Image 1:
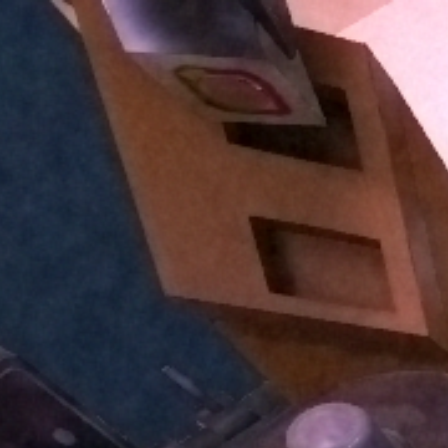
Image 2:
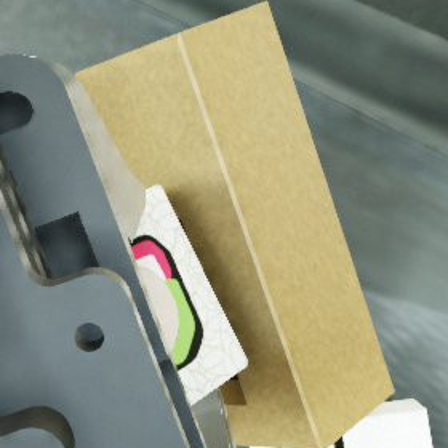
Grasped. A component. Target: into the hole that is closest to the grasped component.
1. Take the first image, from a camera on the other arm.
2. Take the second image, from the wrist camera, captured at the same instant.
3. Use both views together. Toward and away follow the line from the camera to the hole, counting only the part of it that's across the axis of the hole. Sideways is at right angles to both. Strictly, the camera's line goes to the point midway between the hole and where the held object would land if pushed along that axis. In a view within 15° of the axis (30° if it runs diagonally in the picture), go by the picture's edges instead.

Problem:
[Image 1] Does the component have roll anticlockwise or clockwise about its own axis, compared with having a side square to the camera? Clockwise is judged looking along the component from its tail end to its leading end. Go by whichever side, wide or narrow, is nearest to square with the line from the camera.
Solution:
clockwise
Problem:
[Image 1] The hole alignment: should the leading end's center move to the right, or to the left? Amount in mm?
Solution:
7 mm right
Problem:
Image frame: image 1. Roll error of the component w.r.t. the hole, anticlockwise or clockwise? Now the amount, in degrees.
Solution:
10° anticlockwise
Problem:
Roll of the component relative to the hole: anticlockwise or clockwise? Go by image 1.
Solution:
anticlockwise
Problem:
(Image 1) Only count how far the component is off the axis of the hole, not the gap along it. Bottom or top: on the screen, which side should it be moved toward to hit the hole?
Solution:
bottom
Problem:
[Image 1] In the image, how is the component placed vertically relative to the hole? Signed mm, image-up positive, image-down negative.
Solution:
+6 mm
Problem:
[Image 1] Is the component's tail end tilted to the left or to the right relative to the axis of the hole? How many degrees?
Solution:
0°
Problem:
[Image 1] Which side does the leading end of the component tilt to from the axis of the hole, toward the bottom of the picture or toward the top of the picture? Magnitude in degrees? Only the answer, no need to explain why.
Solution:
1° down
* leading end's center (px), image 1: (249, 82)
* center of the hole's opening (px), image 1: (286, 115)
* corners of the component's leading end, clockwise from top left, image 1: (165, 36), (297, 45), (328, 126), (201, 120)
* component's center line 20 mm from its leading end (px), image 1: (212, 44)
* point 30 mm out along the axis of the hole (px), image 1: (235, 63)
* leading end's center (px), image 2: (169, 287)
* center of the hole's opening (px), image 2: (174, 316)
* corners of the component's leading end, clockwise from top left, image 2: (95, 216), (159, 182), (250, 364), (178, 383)
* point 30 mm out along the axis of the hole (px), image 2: (62, 385)
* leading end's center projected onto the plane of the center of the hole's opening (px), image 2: (181, 281)
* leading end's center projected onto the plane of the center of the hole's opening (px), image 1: (255, 88)
